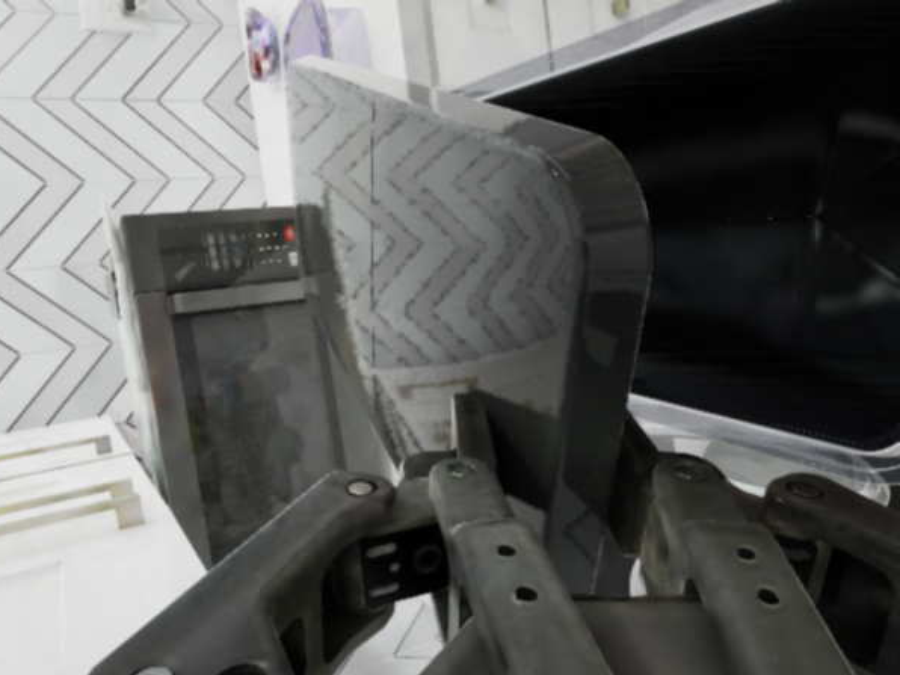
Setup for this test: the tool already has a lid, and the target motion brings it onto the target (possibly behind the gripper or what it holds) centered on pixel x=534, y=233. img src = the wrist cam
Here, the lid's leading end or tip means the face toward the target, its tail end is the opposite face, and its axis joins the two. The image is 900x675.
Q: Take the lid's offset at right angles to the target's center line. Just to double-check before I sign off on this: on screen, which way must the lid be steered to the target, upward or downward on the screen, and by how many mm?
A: Upward, 5.5 mm

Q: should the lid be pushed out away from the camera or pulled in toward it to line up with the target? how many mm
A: pulled in toward the camera, 12.7 mm

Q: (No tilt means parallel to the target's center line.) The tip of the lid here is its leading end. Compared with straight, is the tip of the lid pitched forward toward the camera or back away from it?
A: The tip is pitched forward toward the camera.

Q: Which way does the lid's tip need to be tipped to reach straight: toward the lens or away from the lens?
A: Away from the lens, by 10°.

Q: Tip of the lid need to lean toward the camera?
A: No
